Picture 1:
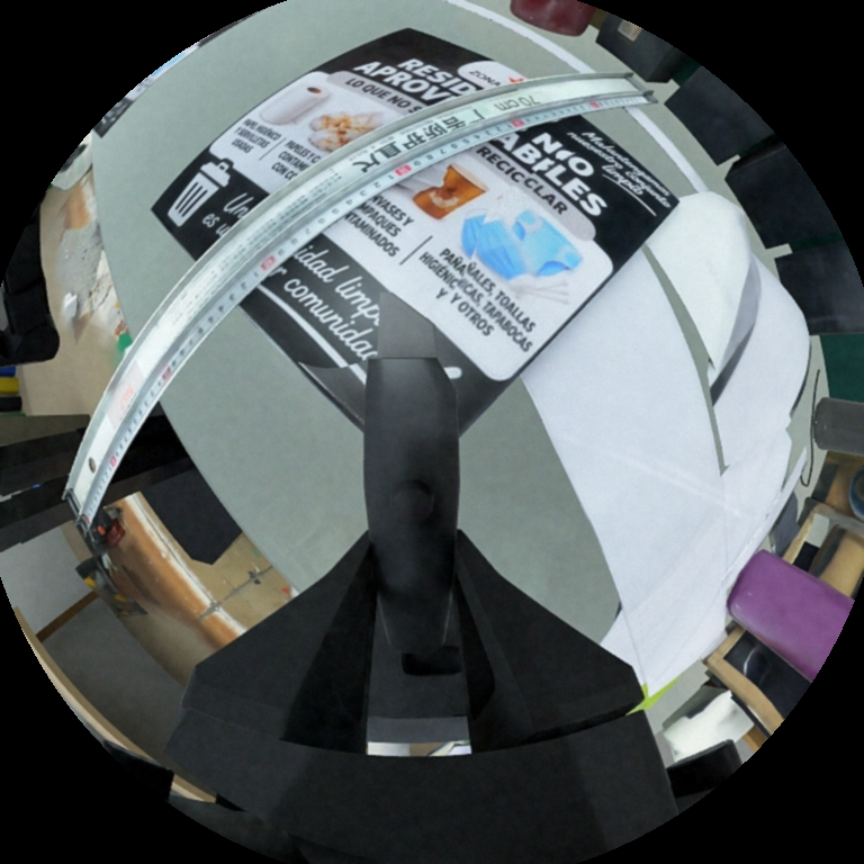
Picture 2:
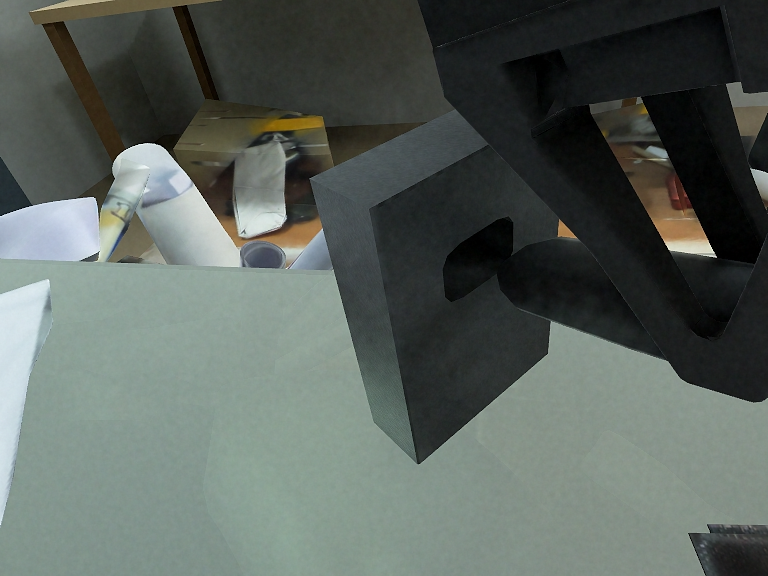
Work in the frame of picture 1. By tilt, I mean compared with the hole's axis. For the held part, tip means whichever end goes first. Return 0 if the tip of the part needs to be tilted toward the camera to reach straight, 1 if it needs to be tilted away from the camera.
0
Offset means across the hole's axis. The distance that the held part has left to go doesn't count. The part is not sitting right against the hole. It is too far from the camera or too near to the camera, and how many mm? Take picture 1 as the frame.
Too far from the camera, by 3.3 mm.
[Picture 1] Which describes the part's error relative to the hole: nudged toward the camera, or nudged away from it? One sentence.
It's nudged away from the camera.
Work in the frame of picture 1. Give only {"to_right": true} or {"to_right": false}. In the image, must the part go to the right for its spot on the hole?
{"to_right": true}
